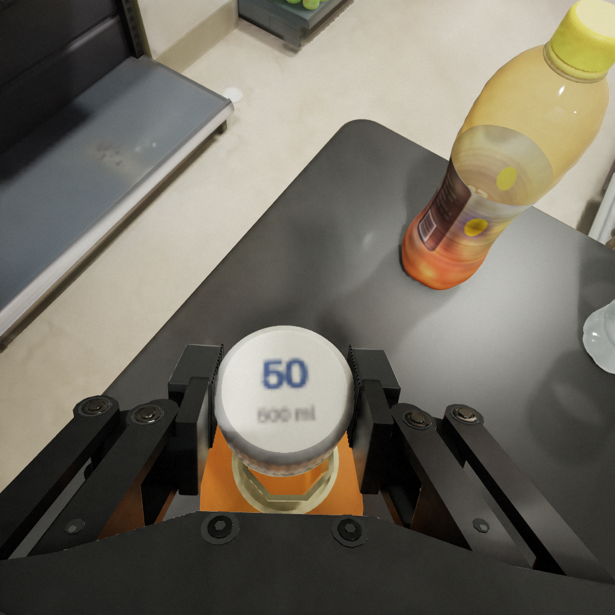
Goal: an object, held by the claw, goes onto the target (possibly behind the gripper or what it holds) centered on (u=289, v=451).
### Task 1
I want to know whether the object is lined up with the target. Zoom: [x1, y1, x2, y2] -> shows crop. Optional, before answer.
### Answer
[150, 240, 430, 520]
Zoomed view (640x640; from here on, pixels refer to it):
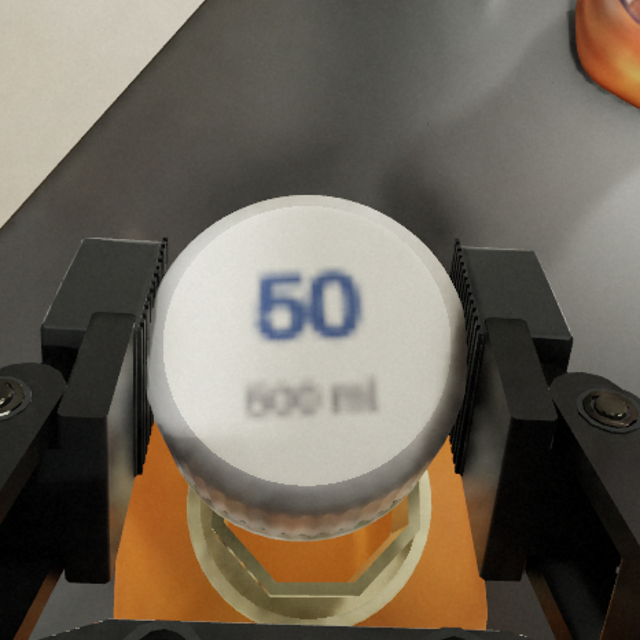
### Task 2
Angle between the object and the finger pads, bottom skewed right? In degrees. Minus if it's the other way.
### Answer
1
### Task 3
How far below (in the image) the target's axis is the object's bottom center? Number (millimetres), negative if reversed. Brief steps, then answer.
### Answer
Bottom at (304, 391), target at (318, 483)
Gap along the axis ≈ 10.4 mm
Pushed straight on, it lands at (301, 407)
Its miss has a component of 74.9 px up in the image
Scale that way ≈ 8.45 px/mm
Offset = 74.9 / 8.45 = 8.9 mm
Answer: -8.9
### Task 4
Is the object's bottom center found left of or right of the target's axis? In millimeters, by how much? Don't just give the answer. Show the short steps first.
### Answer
Bottom at (304, 391), target at (318, 483)
Gap along the axis ≈ 10.4 mm
Pushed straight on, it lands at (301, 407)
Its miss has a component of 18.5 px left
Scale that way ≈ 8.19 px/mm
Offset = 18.5 / 8.19 = 2.3 mm
Answer: 2.3 mm left
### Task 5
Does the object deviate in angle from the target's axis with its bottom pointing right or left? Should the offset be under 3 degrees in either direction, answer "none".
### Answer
none
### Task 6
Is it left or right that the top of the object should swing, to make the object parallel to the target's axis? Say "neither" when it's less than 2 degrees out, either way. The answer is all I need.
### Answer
neither
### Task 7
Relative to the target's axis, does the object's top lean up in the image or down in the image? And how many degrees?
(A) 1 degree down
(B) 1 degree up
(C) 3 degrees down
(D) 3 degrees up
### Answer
D
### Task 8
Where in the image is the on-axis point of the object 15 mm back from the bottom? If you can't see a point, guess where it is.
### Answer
(307, 353)
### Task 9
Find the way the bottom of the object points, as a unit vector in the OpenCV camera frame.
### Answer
[-0.07, 0.46, 0.88]
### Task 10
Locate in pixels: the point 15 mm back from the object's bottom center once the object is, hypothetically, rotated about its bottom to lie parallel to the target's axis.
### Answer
(310, 361)
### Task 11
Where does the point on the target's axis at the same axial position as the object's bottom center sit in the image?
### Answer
(322, 472)
